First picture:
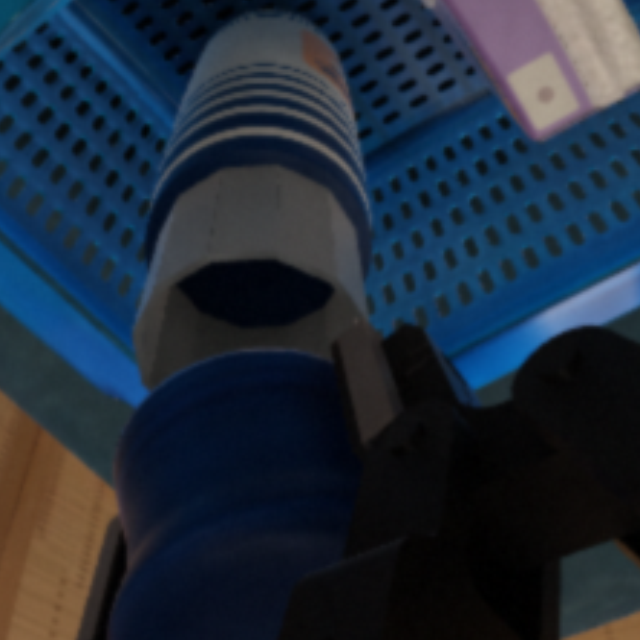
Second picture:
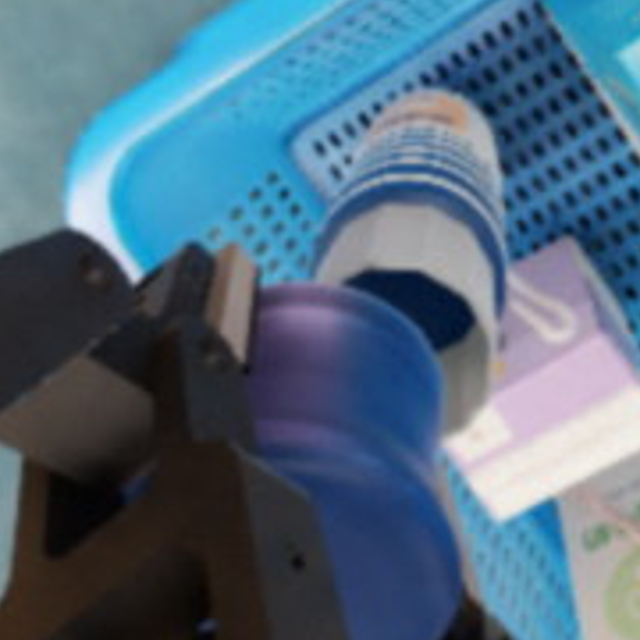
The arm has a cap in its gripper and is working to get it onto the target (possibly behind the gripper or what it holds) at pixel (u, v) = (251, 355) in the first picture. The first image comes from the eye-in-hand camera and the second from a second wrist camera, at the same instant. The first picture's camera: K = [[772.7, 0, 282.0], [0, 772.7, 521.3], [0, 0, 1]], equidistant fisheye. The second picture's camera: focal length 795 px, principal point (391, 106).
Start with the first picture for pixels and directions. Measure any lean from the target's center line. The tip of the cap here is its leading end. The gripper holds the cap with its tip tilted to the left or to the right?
The tip is tilted to the left.
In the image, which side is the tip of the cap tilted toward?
Left
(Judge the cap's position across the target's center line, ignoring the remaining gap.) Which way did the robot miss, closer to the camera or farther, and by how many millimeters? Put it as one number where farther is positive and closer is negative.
+13.0 mm
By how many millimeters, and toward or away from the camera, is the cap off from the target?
13.0 mm away from the camera.
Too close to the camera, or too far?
Too far.
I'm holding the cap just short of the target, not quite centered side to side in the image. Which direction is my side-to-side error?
Rightward.
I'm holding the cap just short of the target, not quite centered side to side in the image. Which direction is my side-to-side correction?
Leftward.
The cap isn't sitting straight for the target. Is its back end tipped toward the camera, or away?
Toward
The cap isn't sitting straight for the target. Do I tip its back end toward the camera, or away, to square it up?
Away
